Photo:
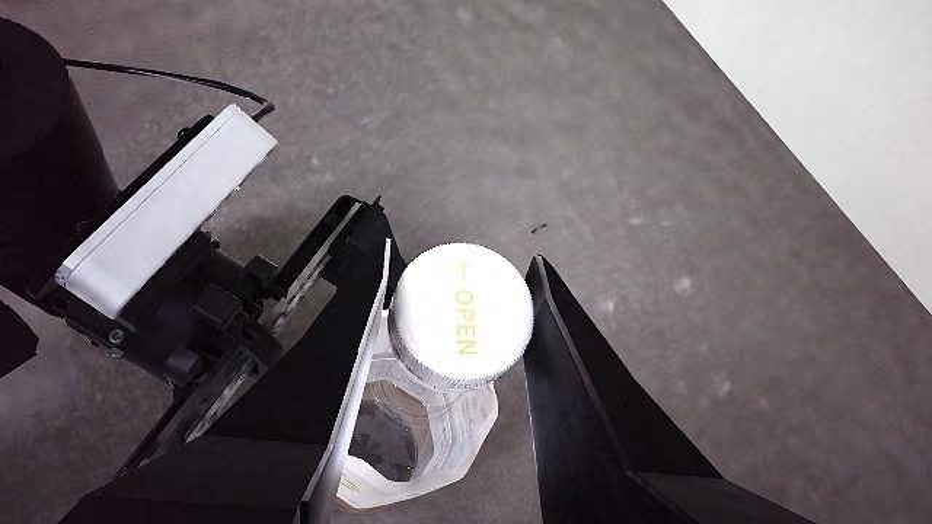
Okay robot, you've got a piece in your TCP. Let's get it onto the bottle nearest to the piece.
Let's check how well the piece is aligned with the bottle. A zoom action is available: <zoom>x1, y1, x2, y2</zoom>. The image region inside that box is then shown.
<zoom>340, 220, 570, 450</zoom>
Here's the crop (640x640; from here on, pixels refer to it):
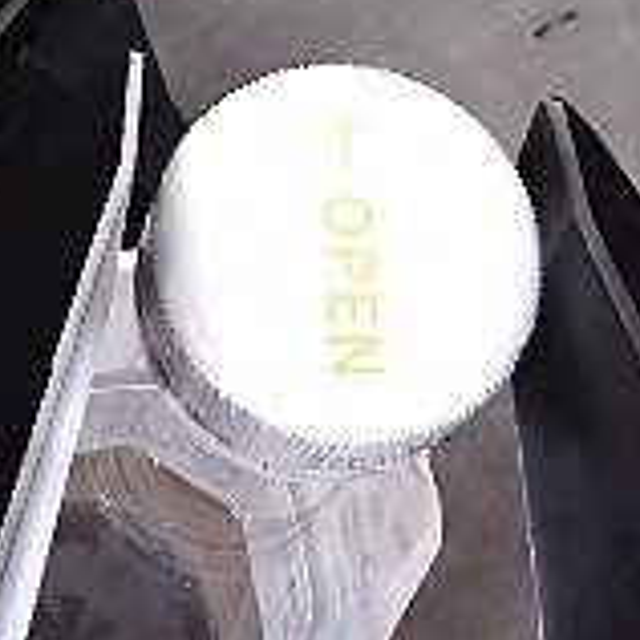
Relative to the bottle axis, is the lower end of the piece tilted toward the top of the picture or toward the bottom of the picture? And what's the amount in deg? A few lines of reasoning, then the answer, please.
Lower end at [316, 301]
10 mm back along its center line: [340, 264]
If it were straight, that would be at [345, 259]
The difference has a component of 4.8 px toward the bottom of the picture
At about 12.31 px/mm, that's 4.8 / 12.31 = 0.4 mm
Its rear end leans asin(0.4 / 10) = 2° that way, so its lower end points toward the top of the picture
So: Up, 2°
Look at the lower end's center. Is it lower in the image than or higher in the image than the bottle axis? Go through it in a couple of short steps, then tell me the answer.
Lower end at [316, 301], bottle at [257, 391]
Gap along the axis ≈ 29.3 mm
Pushed straight on, it lands at [250, 397]
Its miss has a component of 6.7 px toward the bottom of the picture
Scale that way ≈ 10.0 px/mm
Offset = 6.7 / 10.0 = 0.7 mm
So: Lower
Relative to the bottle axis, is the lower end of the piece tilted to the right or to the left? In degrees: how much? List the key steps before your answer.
Lower end at [316, 301]
10 mm back along its center line: [340, 264]
If it were straight, that would be at [345, 259]
The difference has a component of 4.9 px to the left
At about 12.77 px/mm, that's 4.9 / 12.77 = 0.4 mm
Its rear end leans asin(0.4 / 10) = 2° that way, so its lower end points to the right
So: Right, 2°
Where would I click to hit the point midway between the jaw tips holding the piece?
[343, 110]
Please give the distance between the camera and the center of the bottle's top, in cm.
16.3 cm
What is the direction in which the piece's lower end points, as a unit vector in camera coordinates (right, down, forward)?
[-0.20, 0.39, 0.90]
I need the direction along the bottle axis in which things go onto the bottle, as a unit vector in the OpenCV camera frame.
[-0.24, 0.42, 0.88]
